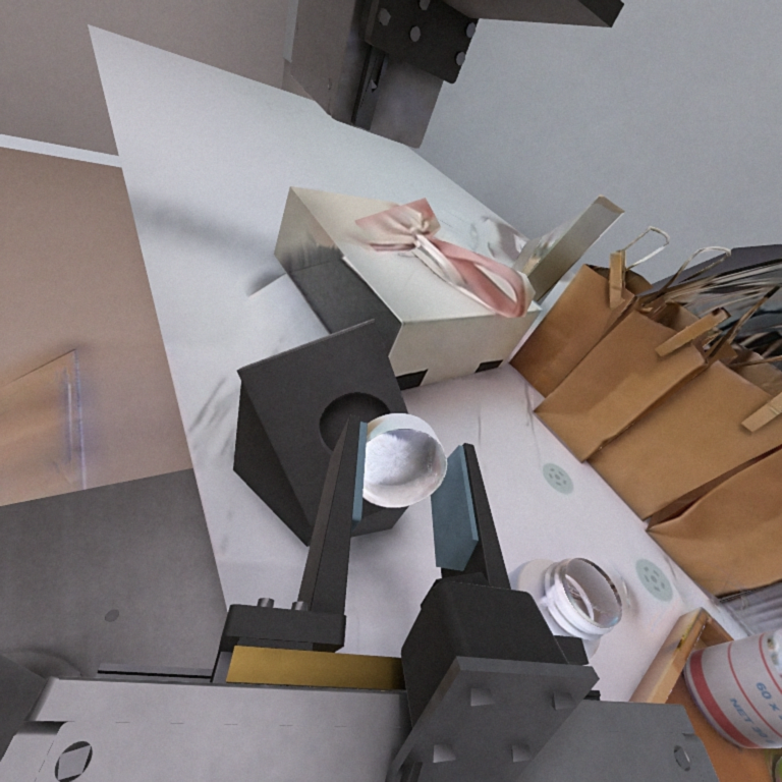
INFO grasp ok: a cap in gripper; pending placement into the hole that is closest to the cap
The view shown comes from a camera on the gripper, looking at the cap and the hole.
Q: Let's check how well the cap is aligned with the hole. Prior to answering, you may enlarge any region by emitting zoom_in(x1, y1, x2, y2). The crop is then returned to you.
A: zoom_in(280, 330, 520, 570)
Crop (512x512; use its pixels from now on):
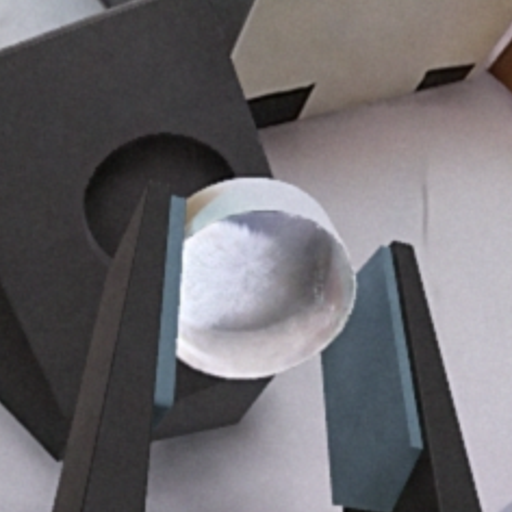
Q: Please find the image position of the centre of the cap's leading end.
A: (245, 257)
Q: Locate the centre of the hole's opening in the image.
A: (163, 211)
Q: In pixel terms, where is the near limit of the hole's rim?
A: (140, 136)
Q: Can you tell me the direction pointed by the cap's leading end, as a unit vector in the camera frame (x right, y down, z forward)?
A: [-0.13, -0.43, 0.90]
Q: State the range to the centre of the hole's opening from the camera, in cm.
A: 19.5 cm
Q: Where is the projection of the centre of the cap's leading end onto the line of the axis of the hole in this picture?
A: (174, 270)
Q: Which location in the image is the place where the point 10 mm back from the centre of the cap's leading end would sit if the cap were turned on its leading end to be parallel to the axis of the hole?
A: (253, 277)
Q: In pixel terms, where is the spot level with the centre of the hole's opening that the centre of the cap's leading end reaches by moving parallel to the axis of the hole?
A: (221, 201)
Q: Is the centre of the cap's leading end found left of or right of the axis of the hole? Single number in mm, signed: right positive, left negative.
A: 14.5
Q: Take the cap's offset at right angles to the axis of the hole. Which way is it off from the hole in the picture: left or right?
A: Right
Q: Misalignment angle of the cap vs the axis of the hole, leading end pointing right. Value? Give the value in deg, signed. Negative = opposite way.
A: 4
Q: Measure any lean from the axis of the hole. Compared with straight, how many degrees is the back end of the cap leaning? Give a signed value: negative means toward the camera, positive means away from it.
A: +12°
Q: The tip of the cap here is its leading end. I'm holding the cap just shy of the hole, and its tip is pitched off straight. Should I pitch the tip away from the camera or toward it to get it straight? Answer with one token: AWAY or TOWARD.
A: AWAY
